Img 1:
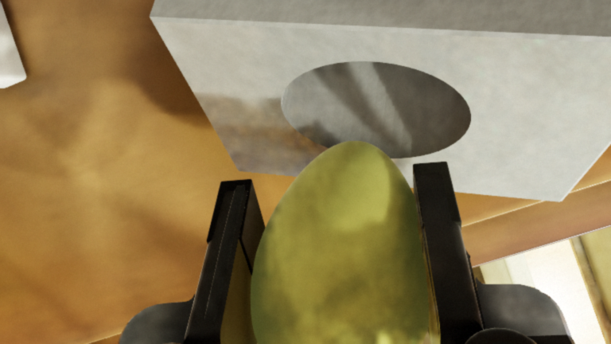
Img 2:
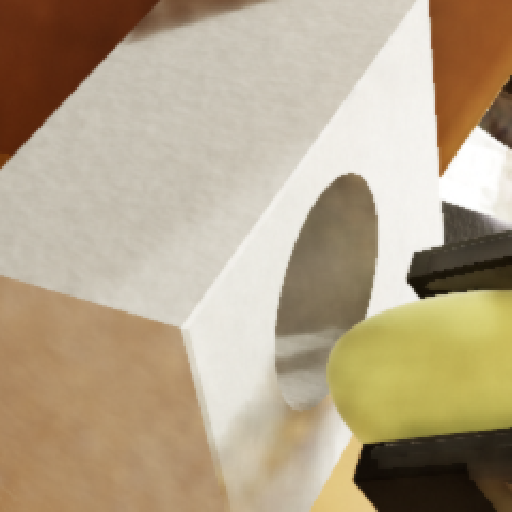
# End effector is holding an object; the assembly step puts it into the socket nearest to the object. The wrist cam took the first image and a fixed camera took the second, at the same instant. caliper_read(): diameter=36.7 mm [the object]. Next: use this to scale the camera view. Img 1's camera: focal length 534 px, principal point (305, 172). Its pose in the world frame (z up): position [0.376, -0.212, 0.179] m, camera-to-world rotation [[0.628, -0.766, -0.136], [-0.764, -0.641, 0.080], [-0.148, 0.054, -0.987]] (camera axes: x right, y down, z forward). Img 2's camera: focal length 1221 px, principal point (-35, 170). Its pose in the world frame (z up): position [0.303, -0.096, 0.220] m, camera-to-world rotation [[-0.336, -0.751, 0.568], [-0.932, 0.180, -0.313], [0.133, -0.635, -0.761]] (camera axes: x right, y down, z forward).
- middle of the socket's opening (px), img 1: (373, 117)
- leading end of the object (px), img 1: (358, 144)
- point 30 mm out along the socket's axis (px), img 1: (355, 259)
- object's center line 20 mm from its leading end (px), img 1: (348, 228)
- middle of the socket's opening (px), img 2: (329, 292)
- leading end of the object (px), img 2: (330, 361)
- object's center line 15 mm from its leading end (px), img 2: (422, 387)
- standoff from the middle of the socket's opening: 0.2 mm
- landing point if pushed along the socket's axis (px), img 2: (329, 361)
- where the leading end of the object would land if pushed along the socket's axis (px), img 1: (358, 143)
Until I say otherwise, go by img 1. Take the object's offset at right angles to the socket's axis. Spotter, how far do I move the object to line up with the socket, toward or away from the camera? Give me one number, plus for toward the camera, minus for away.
+12.6 mm
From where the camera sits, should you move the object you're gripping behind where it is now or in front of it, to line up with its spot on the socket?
In front
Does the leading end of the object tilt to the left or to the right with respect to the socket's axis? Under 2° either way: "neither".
neither
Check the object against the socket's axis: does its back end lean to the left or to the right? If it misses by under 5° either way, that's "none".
none
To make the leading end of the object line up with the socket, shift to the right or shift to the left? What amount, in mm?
2.3 mm right
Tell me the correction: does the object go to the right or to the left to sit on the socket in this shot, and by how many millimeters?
To the right, 2.3 millimeters
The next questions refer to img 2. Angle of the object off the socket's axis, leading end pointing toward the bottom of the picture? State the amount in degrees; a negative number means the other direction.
0
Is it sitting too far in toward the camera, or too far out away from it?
Too far out away from it
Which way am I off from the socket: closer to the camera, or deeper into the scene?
Deeper into the scene.
